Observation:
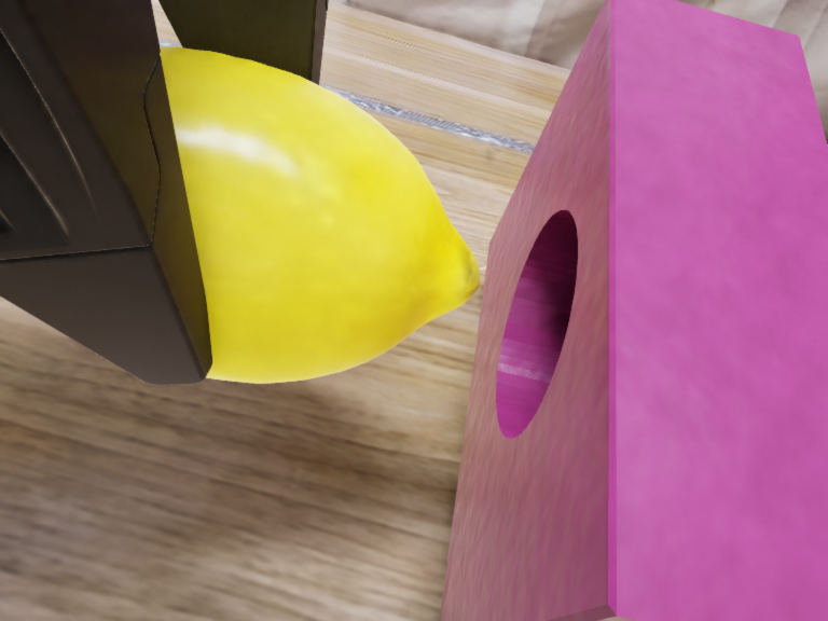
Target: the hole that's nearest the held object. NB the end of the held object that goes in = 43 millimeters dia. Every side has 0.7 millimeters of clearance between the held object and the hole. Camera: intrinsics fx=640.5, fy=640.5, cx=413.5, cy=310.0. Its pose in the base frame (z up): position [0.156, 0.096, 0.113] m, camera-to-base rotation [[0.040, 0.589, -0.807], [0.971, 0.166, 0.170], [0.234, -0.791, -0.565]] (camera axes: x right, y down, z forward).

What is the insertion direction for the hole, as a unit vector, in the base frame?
[0.12, 0.99, 0.00]

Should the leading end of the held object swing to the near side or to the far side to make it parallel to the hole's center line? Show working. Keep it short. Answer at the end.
Leading end at (479, 283)
50 mm back along its center line: (220, 220)
If it were straight, that would be at (218, 217)
The difference has a component of 2.6 px to the far side
At about 1.4 px/mm, that's 2.6 / 1.4 = 1.9 mm
Its tail end leans asin(1.9 / 50) = 2° that way, so its leading end points to the near side
Answer: far side

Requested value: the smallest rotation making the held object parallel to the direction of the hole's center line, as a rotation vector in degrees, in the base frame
[-2, 0, 2]

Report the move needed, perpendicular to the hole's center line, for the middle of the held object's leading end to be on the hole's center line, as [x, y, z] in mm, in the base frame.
[2.4, -0.3, -4.4]

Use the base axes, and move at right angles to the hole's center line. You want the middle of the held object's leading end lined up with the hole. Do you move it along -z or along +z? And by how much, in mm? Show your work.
Move toward the bottom of the picture ≈ 5.1 mm, along [0.52, -0.07, -0.85]
Move to the far side ≈ 0.3 mm, along [-0.84, 0.10, -0.53]
z: 5.1 × -0.85 + 0.3 × -0.53 = -4.5 mm
Answer: -z, 4.5 mm

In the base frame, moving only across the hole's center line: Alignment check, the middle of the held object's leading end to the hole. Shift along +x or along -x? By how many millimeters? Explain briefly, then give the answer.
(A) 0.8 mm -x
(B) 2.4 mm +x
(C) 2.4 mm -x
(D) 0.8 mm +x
Move toward the bottom of the picture ≈ 5.1 mm, along [0.52, -0.07, -0.85]
Move to the far side ≈ 0.3 mm, along [-0.84, 0.10, -0.53]
x: 5.1 × 0.52 + 0.3 × -0.84 = 2.4 mm
Answer: B
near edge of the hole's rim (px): (565, 334)
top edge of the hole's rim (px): (560, 209)
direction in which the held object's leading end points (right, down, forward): [0.97, 0.23, 0.03]
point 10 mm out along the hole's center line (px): (481, 311)
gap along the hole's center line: 11.6 mm
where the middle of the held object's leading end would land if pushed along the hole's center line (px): (538, 297)
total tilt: 2°
